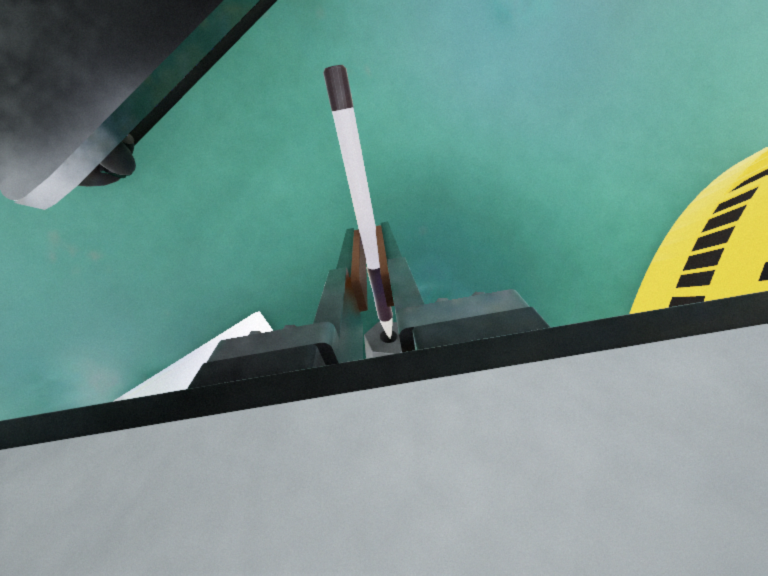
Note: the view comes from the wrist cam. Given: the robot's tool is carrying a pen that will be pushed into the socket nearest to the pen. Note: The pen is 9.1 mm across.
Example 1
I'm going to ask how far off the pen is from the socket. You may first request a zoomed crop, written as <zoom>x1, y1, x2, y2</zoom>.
<zoom>360, 280, 460, 380</zoom>
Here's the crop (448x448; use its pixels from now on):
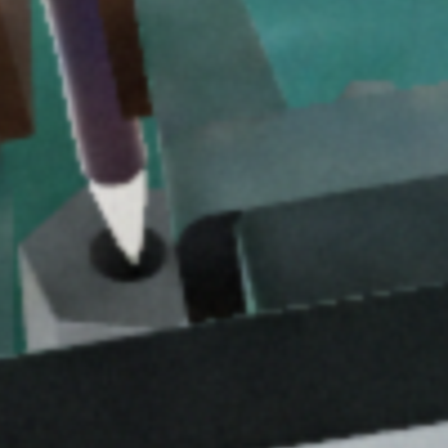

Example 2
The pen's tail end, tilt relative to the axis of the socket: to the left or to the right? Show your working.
Leading end at [135, 264]
30 mm back along its center line: [103, 111]
If it were straight, that would be at [134, 104]
The difference has a component of 30.7 px to the left
At about 7.53 px/mm, that's 30.7 / 7.53 = 4.1 mm
Its tail end leans asin(4.1 / 30) = 8° that way, so its leading end points to the right
Final answer: Left

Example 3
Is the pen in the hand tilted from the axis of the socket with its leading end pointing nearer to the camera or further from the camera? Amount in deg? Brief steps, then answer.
If it were straight, the pen would be seen about 44° from end-on
It's seen about 42° from end-on
Its tail end leans 44 - 42 = 2° nearer to the camera, so its leading end points further from the camera
Final answer: Further, 2°

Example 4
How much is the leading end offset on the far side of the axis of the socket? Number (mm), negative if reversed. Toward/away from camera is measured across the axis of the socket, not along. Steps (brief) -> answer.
Leading end at [135, 264], socket at [128, 252]
Gap along the axis ≈ 1.1 mm
Pushed straight in, it lands at [135, 269]
Its miss has a component of 17.3 px nearer to the camera
Scale that way ≈ 4.88 px/mm
Offset = 17.3 / 4.88 = 3.5 mm
Final answer: -3.5
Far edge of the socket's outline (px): [127, 223]
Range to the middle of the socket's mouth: 17.5 cm
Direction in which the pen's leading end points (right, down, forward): [0.15, 0.79, 0.59]
